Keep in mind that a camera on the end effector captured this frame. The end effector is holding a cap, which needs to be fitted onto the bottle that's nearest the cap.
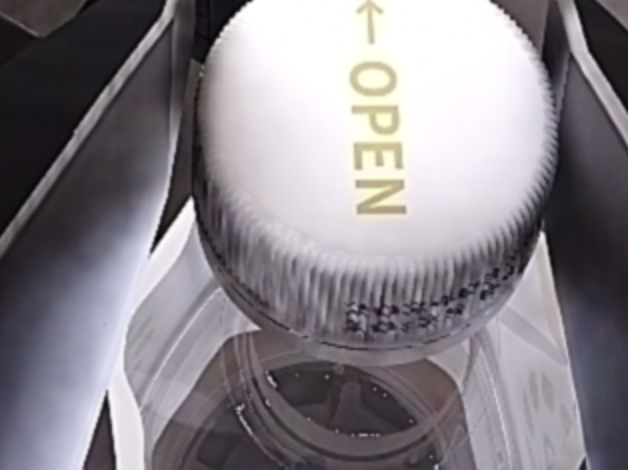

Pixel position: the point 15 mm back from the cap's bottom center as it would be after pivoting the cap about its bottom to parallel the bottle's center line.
x=376, y=143
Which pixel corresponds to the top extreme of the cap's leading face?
x=363, y=53
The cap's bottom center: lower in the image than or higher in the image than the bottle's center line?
higher
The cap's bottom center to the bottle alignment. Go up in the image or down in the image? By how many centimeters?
down, 0.22 cm
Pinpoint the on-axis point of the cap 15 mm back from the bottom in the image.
x=379, y=102
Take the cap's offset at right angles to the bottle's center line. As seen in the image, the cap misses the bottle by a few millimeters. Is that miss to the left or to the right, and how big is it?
To the left, 1.8 mm
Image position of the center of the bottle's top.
x=366, y=307
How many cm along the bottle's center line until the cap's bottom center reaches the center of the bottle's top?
Can't tell exactly when looking along the axis: roughly 1.80 to 3.60 cm. A side view would help.
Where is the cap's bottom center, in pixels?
x=366, y=197
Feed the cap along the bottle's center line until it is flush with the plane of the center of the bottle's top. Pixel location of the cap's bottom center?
x=349, y=285
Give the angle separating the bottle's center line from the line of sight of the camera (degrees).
12.6°
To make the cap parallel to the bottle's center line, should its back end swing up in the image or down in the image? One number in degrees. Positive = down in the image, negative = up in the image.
13.7
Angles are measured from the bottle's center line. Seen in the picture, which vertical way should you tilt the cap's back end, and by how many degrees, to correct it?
Down, 13.7°
